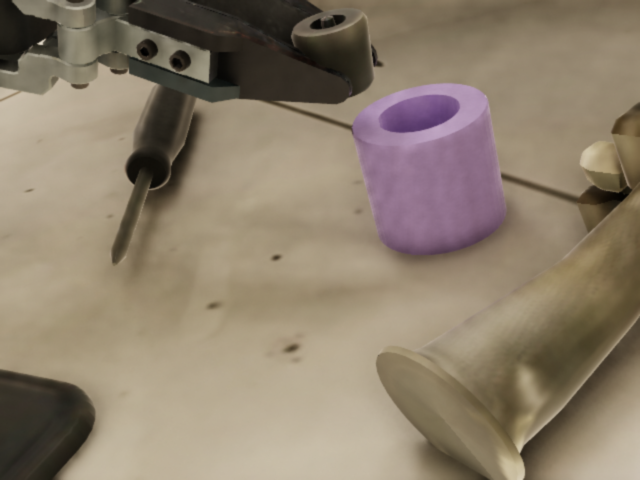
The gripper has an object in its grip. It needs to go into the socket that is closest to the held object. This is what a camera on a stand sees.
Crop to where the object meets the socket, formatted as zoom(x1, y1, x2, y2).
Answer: zoom(140, 0, 480, 340)
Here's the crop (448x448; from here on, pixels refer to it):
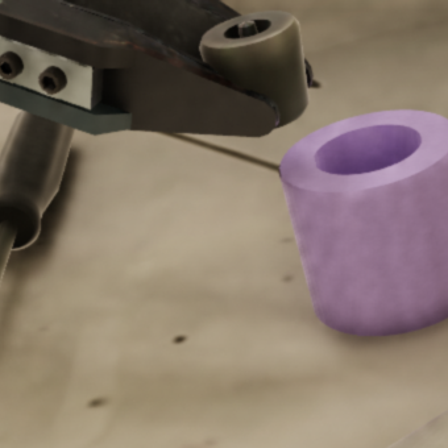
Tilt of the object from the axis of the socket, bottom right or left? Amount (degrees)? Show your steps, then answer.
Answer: Bottom at [268, 115]
20 mm back along its center line: [246, 23]
If it were straight, that would be at [245, 23]
The difference has a component of 0.7 px right
At about 5.04 px/mm, that's 0.7 / 5.04 = 0.1 mm
Its top leans asin(0.1 / 20) = 0° that way
=> 0 degrees
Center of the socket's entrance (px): [367, 148]
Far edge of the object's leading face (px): [266, 99]
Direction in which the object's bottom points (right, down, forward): [0.24, 0.83, 0.50]
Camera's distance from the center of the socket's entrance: 26.5 cm
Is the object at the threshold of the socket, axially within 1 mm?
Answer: No
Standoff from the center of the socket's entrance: 13.4 mm
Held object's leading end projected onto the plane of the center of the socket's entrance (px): [283, 173]
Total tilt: 0 degrees
